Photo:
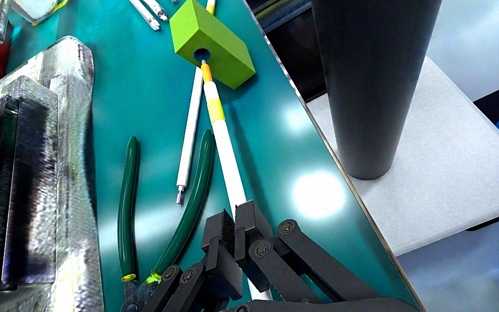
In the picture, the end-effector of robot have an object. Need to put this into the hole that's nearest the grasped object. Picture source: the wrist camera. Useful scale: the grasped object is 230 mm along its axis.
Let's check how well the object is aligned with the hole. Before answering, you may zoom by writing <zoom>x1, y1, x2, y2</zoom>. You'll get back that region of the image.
<zoom>160, 30, 260, 130</zoom>
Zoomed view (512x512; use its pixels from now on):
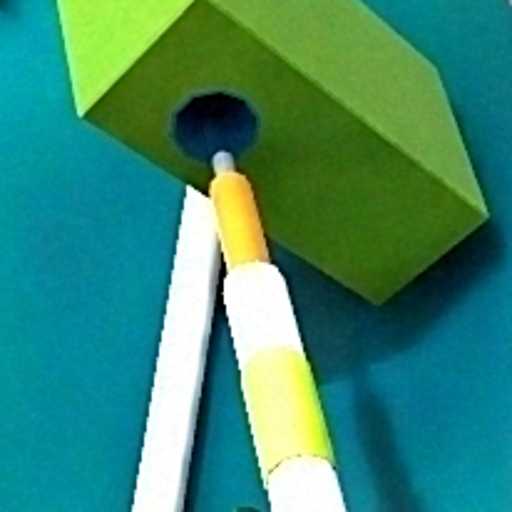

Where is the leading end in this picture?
(222, 158)

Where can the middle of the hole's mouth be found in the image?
(215, 127)

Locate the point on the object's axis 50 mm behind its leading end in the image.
(289, 432)

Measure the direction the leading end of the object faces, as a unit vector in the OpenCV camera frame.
[-0.24, -0.81, 0.54]

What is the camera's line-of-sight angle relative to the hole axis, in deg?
41 deg

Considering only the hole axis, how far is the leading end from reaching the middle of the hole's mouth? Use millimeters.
1.5 mm

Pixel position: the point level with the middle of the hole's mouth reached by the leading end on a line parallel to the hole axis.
(220, 150)

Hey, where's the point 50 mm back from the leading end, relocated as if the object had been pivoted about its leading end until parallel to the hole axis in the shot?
(294, 458)

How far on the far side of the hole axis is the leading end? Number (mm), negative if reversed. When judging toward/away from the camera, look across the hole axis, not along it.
+3.8

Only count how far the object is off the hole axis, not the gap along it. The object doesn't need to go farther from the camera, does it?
No, it doesn't.

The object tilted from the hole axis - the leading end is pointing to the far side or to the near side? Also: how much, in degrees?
Far side, 6 deg

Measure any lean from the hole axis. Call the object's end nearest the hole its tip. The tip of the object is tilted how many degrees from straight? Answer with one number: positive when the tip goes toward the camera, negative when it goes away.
-6°
